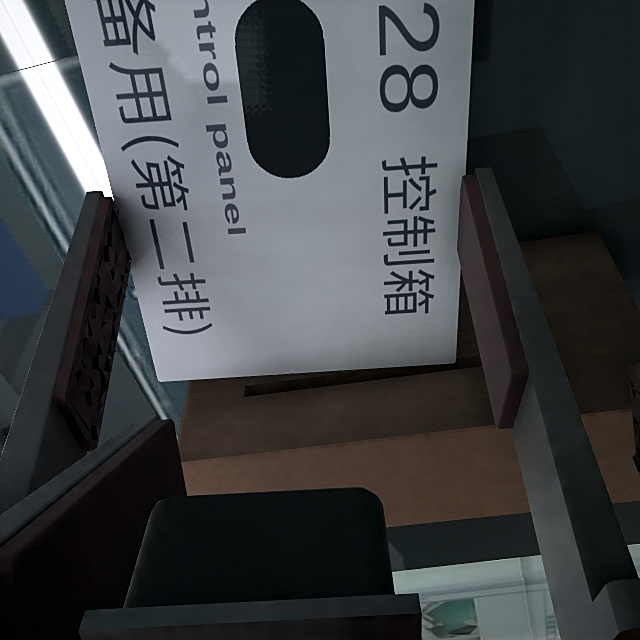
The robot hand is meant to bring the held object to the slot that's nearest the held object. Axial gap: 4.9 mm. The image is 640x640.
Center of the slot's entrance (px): [393, 372]
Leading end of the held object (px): [306, 372]
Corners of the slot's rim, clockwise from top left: [244, 386], [549, 346], [553, 357], [243, 397]
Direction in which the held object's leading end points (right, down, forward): [0.06, 0.82, 0.56]
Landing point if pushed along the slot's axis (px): [309, 385]
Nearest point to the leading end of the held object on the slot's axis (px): [391, 359]
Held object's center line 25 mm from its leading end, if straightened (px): [286, 300]
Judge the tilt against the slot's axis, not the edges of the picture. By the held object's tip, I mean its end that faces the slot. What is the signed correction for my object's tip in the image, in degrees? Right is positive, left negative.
7°
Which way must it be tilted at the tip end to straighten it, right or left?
right
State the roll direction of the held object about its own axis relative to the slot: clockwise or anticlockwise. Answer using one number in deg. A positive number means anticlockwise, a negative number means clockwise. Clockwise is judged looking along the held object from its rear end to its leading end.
+2
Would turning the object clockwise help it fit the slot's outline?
Yes.
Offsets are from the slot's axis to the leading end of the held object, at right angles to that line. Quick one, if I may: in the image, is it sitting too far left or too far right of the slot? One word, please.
left
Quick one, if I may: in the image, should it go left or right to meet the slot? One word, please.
right
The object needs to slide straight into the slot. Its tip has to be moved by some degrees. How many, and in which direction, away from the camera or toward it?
5 degrees, away from the camera.
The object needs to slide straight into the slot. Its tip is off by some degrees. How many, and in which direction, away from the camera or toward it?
5 degrees, toward the camera.
